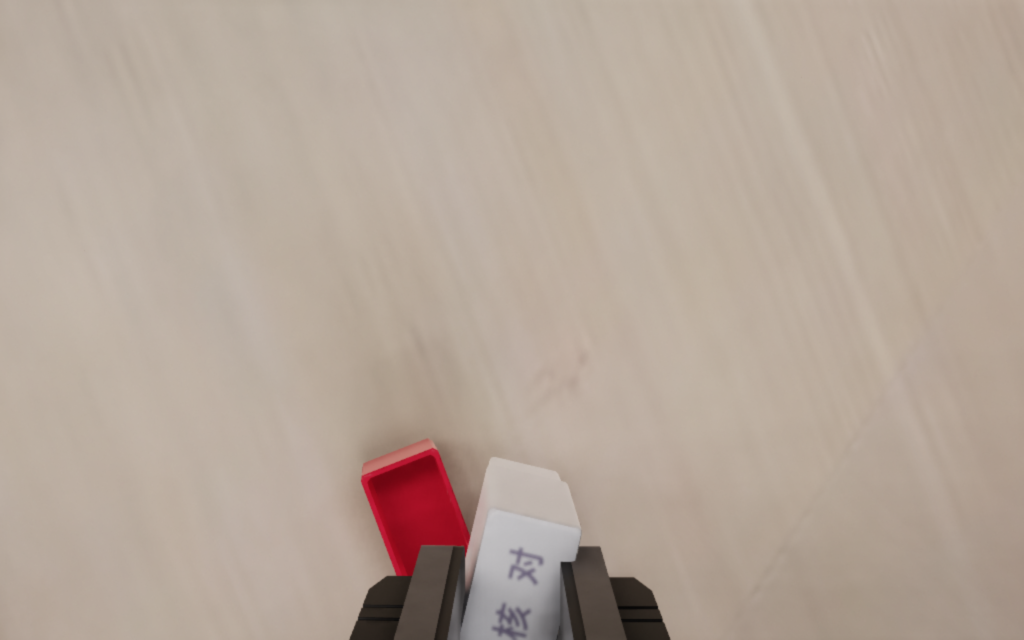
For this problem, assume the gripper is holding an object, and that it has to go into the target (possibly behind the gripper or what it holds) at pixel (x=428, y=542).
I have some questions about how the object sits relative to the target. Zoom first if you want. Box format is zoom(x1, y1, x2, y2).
zoom(280, 240, 680, 640)
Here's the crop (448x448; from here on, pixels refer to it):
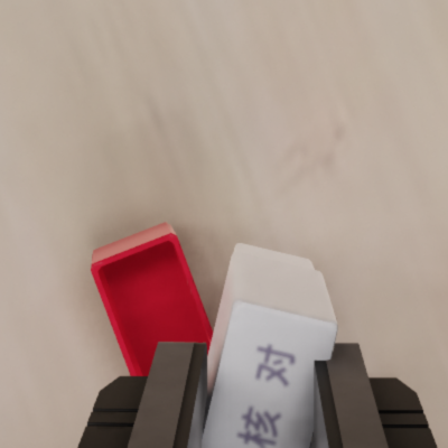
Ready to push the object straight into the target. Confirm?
Not yet. Swing the object's tail end 7° right, pivoting on its leading end. Roll it 34° counterclockwise, as seen from its tail end. Move the object 16.3 mm left. Then slide it straight in.
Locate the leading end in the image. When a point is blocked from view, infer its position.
(253, 339)
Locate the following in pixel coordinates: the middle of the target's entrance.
(166, 338)
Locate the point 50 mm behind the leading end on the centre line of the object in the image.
(256, 410)
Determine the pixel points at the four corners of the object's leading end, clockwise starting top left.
(235, 241), (312, 259), (270, 437), (193, 419)
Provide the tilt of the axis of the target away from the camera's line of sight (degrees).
12°
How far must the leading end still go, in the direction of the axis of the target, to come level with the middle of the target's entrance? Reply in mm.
Unclear from nearly end-on: about 0 to 20 mm. A look from the side would settle it.
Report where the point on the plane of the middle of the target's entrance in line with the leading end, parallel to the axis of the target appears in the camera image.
(250, 335)
